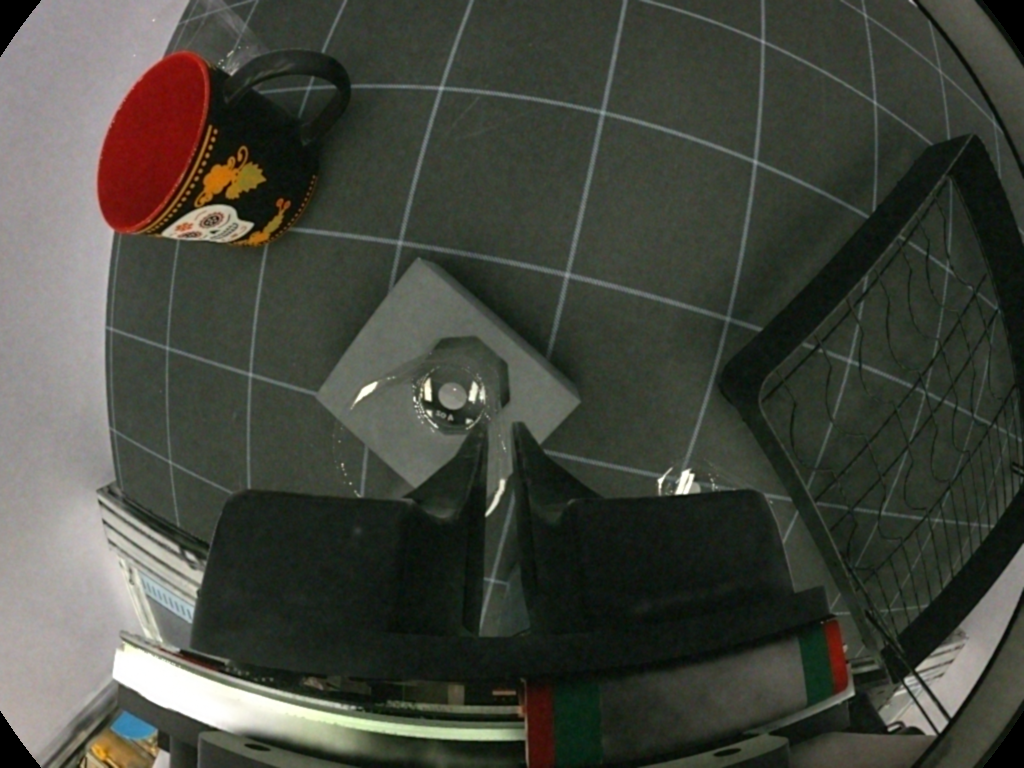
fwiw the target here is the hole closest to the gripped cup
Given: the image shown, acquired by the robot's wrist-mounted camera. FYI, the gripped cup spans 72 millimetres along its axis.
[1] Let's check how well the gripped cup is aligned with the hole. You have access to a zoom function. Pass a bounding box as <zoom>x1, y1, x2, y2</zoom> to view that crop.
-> <zoom>390, 320, 580, 510</zoom>
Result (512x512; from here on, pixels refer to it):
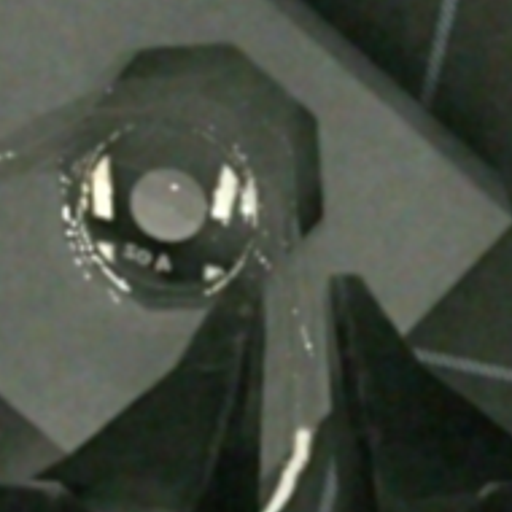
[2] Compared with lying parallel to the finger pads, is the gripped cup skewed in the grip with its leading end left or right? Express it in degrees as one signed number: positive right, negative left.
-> 5
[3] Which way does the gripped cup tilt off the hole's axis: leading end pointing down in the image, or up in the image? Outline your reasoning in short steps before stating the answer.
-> Leading end at [176, 192]
50 mm back along its center line: [110, 312]
If it were straight, that would be at [102, 264]
The difference has a component of 48.7 px down in the image
At about 6.66 px/mm, that's 48.7 / 6.66 = 7.3 mm
Its rear end leans asin(7.3 / 50) = 8° that way, so its leading end points up in the image
Answer: Up
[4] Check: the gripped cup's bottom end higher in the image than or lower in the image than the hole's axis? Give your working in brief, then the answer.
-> Leading end at [176, 192], hole at [186, 180]
Gap along the axis ≈ 5.9 mm
Pushed straight in, it lands at [182, 186]
Its miss has a component of 5.6 px down in the image
Scale that way ≈ 5.16 px/mm
Offset = 5.6 / 5.16 = 1.1 mm
Answer: Lower
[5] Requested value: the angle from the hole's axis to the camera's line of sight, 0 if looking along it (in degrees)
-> 16°
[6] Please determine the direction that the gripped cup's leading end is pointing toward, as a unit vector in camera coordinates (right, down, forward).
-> [0.07, -0.33, 0.94]
